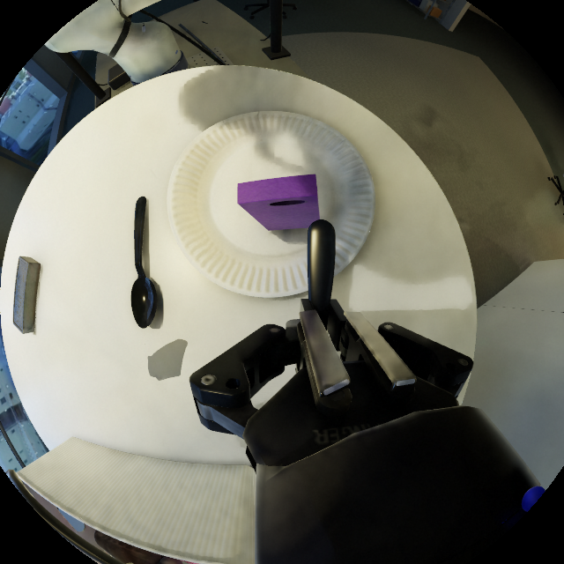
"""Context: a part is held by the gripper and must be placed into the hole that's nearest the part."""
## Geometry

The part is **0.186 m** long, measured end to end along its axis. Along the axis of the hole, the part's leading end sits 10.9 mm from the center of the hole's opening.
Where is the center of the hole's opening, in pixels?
(287, 203)
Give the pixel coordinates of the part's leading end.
(321, 219)
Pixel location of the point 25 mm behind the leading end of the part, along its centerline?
(321, 253)
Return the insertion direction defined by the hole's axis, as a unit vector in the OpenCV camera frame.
[-0.04, -1.00, 0.01]
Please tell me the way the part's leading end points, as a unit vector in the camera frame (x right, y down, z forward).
[0.03, -1.00, -0.01]
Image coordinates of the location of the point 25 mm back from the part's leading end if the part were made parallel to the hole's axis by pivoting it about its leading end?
(323, 253)
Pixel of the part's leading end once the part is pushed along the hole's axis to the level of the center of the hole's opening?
(320, 205)
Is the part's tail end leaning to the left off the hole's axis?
yes
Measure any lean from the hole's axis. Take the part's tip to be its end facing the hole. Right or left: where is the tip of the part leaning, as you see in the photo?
right
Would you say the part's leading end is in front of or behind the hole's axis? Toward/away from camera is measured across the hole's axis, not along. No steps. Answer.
behind
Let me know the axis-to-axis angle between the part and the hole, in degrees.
3.9
